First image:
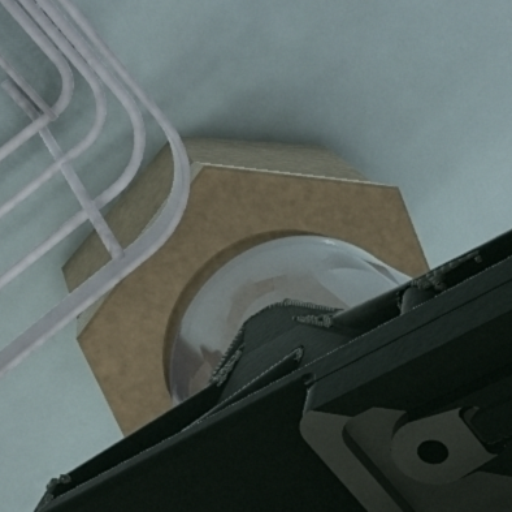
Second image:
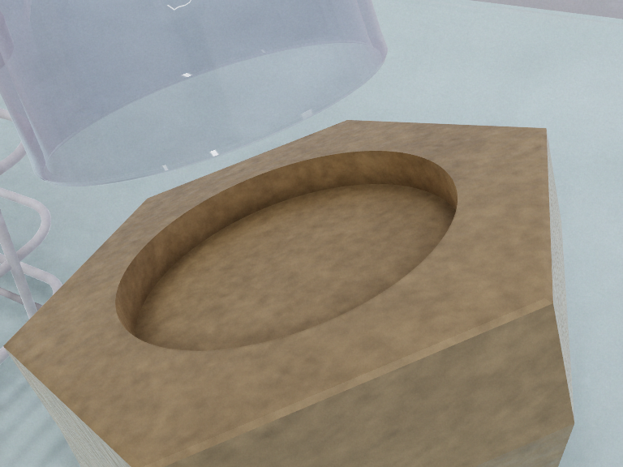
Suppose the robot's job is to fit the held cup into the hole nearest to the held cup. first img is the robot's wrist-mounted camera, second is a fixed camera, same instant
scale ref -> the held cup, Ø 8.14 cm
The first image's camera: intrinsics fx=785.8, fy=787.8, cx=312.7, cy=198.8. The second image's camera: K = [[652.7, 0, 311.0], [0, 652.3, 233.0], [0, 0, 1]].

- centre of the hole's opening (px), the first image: (284, 349)
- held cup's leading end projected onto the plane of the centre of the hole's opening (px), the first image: (275, 337)
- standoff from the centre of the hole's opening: 33.8 mm
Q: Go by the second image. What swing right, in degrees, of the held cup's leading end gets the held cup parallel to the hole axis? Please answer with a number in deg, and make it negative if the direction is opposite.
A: 1.4
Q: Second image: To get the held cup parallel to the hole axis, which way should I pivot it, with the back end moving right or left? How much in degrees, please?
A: left, 1.4 deg
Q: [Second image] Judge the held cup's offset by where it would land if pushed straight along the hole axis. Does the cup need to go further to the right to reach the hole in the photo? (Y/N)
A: Y
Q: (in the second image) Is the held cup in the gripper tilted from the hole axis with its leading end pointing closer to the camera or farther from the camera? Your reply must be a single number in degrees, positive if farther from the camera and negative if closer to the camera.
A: -0.9
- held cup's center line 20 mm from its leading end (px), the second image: (180, 17)
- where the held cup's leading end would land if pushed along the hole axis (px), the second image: (264, 231)
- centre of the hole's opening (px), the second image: (281, 231)
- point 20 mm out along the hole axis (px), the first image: (298, 365)
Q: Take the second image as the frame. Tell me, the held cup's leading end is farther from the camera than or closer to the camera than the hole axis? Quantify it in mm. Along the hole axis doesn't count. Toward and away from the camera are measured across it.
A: farther, 4.1 mm
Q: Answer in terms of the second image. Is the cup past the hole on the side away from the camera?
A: Yes
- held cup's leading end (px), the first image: (300, 364)
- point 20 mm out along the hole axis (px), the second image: (252, 159)
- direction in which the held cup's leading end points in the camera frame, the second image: [0.29, 0.85, 0.43]
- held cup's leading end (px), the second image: (213, 105)
